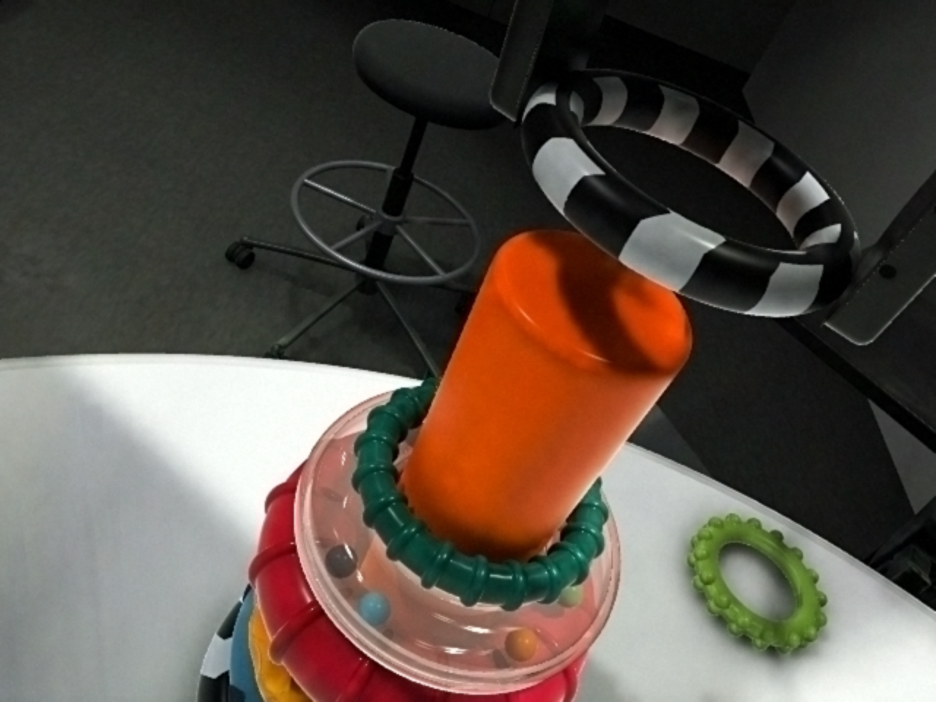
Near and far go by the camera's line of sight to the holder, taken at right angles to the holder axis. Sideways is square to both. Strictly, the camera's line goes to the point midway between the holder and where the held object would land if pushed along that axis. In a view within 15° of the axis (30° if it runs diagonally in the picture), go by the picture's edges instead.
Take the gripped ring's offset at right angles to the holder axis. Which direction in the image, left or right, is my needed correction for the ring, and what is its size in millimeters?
Left, 4.2 mm
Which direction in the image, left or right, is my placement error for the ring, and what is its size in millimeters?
Right, 4.2 mm
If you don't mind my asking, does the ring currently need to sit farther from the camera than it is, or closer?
closer
